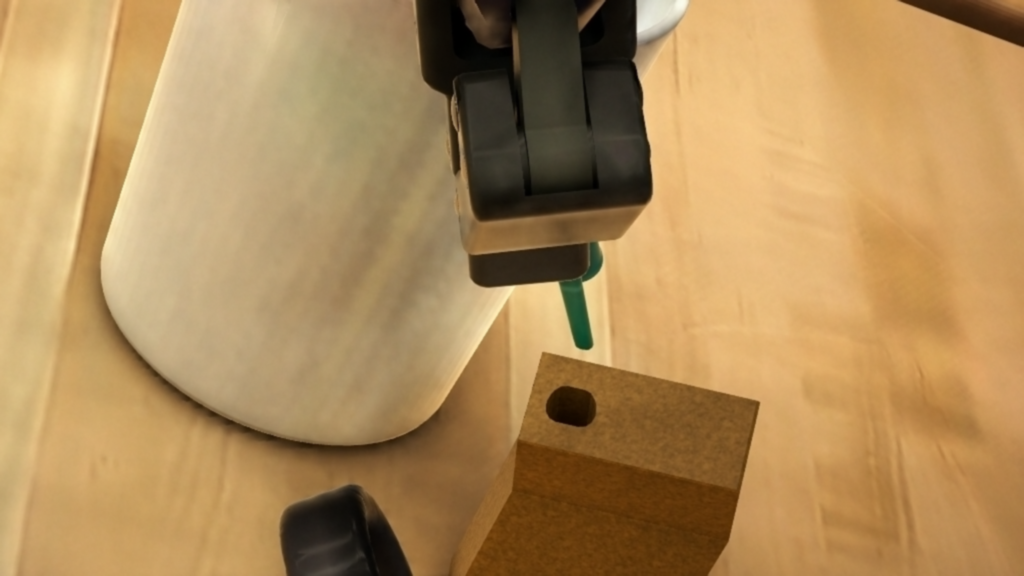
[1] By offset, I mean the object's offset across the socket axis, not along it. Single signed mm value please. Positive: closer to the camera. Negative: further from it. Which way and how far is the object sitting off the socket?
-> -5.5
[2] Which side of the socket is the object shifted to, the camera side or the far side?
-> The far side, 5.5 mm.
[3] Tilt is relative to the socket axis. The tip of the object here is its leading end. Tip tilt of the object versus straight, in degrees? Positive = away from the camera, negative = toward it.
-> +3.3°
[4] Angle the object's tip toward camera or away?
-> toward
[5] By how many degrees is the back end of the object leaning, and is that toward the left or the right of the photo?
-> 10.2°, toward the left.
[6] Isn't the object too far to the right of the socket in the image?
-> Yes
